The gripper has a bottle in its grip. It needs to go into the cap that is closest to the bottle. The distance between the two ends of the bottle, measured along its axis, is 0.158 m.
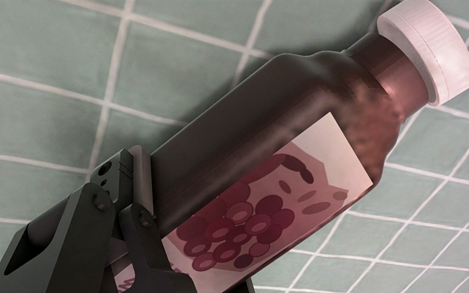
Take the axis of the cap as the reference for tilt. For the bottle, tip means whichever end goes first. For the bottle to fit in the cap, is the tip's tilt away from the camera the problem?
Yes
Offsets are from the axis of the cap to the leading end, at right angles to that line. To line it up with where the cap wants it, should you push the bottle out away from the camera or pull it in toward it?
Pull in
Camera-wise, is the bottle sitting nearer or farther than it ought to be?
farther
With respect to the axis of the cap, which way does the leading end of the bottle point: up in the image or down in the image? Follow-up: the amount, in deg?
up, 6°
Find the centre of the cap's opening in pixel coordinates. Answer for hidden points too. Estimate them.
(406, 62)
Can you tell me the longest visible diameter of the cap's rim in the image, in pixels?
96 px
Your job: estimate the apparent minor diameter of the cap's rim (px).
24 px
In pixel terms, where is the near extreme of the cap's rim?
(418, 55)
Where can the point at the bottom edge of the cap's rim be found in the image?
(432, 103)
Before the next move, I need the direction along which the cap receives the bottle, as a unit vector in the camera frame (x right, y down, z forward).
[0.83, -0.52, -0.22]
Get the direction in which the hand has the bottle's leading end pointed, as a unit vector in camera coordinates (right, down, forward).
[0.79, -0.61, -0.08]
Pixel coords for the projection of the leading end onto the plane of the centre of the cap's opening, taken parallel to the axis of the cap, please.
(404, 63)
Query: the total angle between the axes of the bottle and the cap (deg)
10°
